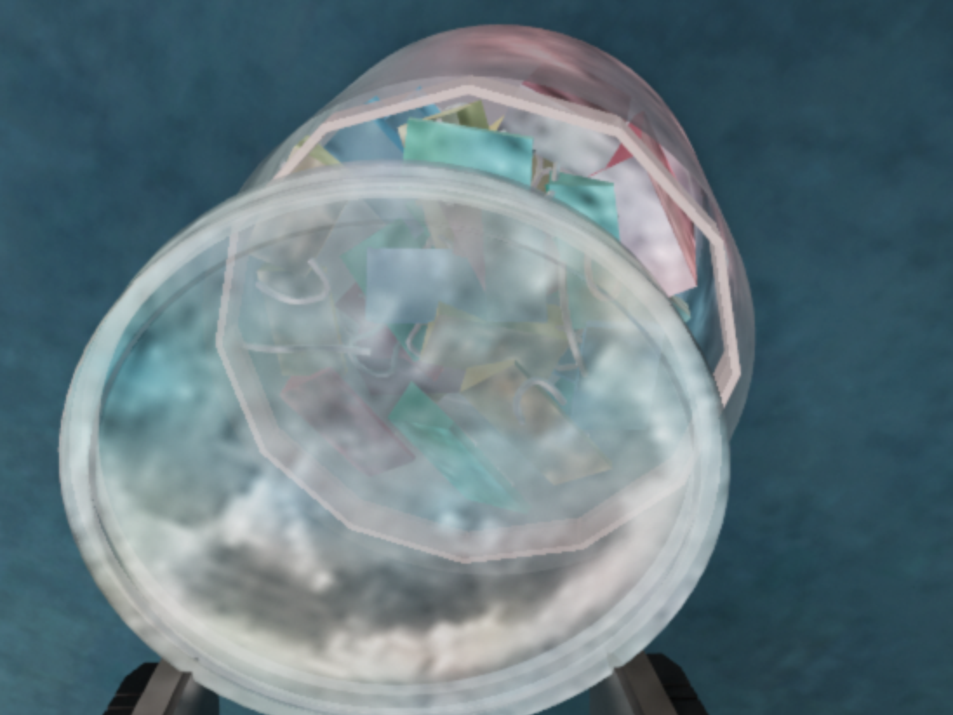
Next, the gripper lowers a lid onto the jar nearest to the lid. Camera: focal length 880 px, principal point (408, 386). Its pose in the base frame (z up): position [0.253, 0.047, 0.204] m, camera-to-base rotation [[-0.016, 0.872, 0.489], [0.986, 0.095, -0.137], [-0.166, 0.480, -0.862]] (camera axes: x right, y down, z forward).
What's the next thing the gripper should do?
Tilt the lid's tail end 8.9° to the left and 2.4° away from the viewer, pivoting on its leading end. Shift the lid 6.4 mm to the right and 12.0 mm toward the viewer. Then slide it straight on.
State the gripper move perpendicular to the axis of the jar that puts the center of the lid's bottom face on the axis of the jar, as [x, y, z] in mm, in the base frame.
[-10.4, 8.7, 0.0]
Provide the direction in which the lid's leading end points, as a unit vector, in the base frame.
[0.01, -0.16, -0.99]
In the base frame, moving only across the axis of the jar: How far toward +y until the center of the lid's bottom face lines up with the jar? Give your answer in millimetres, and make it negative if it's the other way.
8.7
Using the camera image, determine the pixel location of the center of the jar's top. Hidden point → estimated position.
(465, 358)
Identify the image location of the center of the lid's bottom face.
(395, 466)
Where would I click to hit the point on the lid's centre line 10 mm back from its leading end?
(394, 503)
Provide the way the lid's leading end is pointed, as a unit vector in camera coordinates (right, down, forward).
[0.01, -0.48, 0.88]
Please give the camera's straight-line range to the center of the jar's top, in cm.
15.7 cm
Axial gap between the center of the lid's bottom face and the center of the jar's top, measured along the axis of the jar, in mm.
21.0 mm
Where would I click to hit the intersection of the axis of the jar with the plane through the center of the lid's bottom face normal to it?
(451, 418)
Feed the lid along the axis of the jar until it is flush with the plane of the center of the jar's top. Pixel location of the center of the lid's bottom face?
(416, 403)
